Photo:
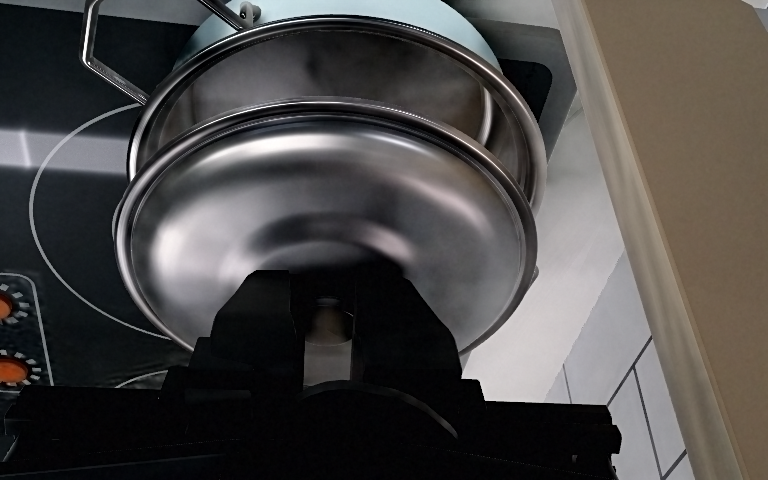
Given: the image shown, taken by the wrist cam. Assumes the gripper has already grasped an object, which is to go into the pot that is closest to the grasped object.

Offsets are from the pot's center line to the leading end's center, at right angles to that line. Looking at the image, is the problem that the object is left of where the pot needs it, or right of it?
It's left of it.

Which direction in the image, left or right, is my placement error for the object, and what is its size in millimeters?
Left, 2.4 mm

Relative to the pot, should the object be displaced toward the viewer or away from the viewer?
Away from the viewer
